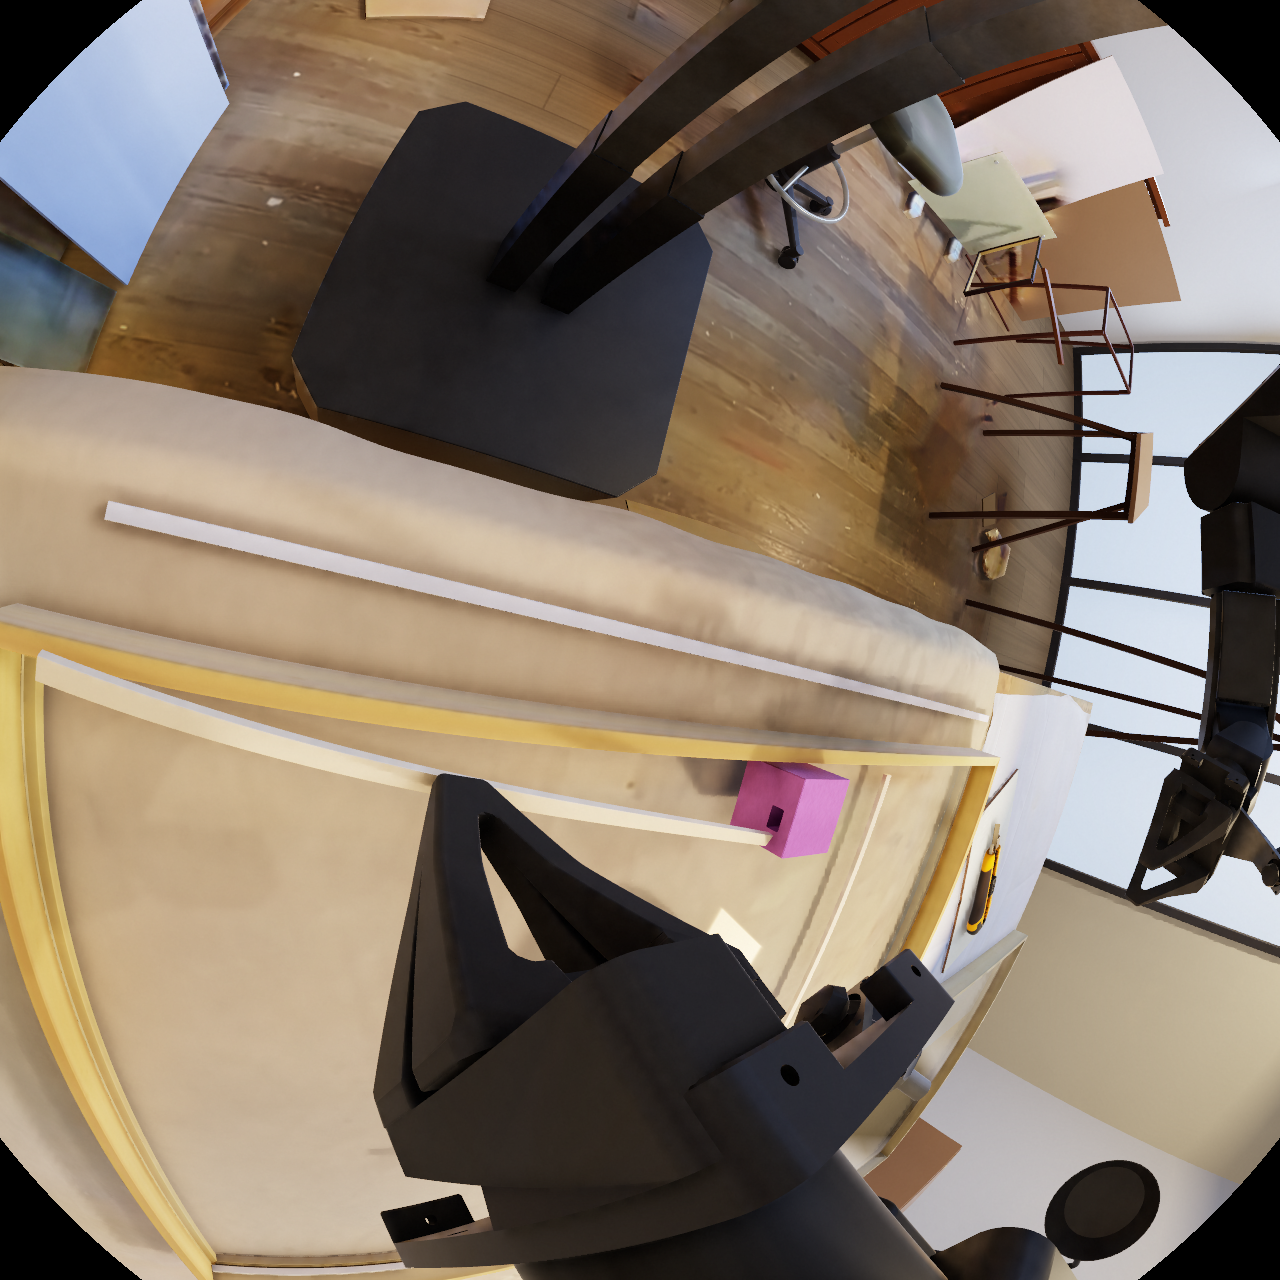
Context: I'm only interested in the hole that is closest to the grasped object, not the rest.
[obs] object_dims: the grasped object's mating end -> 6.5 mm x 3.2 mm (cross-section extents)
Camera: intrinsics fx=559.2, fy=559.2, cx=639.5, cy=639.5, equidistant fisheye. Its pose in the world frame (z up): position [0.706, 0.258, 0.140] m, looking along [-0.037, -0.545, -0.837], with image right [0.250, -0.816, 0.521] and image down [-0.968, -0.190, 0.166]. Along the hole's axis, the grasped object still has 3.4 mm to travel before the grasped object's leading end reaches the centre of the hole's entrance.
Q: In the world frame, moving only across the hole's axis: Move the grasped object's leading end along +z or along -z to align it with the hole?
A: -z
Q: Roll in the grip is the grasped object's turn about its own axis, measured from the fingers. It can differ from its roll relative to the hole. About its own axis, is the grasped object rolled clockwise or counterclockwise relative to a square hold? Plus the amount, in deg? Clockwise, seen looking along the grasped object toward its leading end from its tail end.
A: 10.1 deg counterclockwise
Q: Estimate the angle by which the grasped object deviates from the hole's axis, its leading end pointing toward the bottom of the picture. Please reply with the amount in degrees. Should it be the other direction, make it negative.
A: 5.1
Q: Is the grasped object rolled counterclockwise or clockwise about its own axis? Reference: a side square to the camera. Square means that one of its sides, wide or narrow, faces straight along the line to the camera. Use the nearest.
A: clockwise
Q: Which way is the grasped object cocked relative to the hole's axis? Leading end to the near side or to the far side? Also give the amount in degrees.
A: 11.6 deg to the far side
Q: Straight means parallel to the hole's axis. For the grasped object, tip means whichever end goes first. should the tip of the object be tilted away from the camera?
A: no
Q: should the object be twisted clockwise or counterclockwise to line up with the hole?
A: counterclockwise
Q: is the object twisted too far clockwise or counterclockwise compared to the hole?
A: clockwise
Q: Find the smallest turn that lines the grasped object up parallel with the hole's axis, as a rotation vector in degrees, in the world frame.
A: [-8, 0, 10]
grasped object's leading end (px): (766, 838)
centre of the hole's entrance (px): (775, 818)
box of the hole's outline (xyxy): [766, 804, 784, 832]
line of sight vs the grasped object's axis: 30.6 deg
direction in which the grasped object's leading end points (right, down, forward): [0.68, 0.32, 0.66]
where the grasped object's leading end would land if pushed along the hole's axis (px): (772, 838)
